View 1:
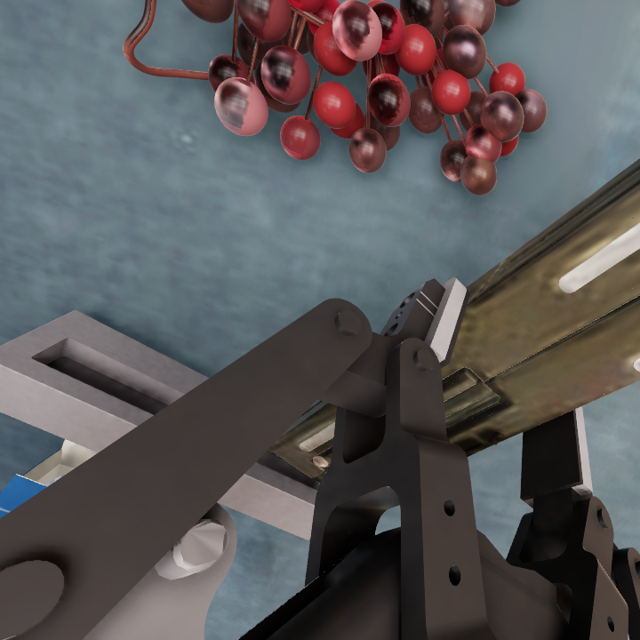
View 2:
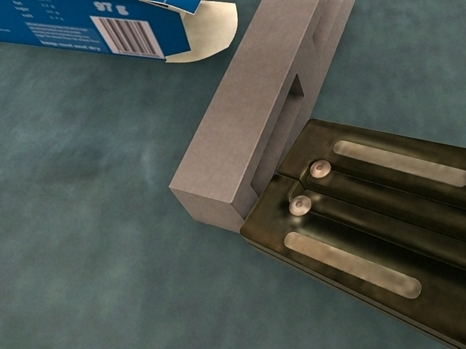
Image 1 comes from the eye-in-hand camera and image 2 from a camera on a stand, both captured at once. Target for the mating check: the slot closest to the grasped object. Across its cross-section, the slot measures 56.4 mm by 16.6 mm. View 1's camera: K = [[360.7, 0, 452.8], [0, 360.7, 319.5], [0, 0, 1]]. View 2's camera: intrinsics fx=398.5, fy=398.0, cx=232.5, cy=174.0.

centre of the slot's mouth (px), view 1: (274, 453)
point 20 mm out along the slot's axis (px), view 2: (324, 143)
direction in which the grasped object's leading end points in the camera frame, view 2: [-0.72, -0.26, 0.65]

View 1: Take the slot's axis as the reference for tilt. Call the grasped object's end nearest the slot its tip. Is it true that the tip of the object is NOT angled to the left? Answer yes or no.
no

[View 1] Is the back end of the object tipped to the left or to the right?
right

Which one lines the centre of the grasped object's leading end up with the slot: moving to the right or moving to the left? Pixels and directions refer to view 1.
left

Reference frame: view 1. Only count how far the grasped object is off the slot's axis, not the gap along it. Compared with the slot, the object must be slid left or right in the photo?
Left
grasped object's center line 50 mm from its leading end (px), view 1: (379, 430)
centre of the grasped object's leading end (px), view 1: (319, 465)

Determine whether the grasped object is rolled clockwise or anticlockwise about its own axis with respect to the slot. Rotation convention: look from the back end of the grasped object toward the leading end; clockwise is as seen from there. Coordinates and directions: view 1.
clockwise

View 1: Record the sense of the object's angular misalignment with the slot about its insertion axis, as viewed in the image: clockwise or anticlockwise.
clockwise
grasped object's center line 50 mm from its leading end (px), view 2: (408, 224)
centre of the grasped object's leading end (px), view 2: (281, 182)
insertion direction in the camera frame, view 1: [-0.61, 0.69, 0.39]
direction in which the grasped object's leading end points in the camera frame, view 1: [-0.72, 0.51, 0.48]

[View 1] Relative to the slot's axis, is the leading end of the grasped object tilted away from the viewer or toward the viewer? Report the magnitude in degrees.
away, 7°
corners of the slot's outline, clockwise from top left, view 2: (297, 72), (304, 96), (261, 201), (249, 184)
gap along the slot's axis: 10 mm
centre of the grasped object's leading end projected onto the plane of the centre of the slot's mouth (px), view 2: (260, 177)
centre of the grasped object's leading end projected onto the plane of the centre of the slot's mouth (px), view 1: (311, 475)
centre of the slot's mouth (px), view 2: (279, 136)
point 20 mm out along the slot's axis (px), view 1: (291, 431)

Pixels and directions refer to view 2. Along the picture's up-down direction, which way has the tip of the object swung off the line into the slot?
Upward

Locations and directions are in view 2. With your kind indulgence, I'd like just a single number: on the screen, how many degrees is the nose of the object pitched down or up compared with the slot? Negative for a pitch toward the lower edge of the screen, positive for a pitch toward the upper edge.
+4°
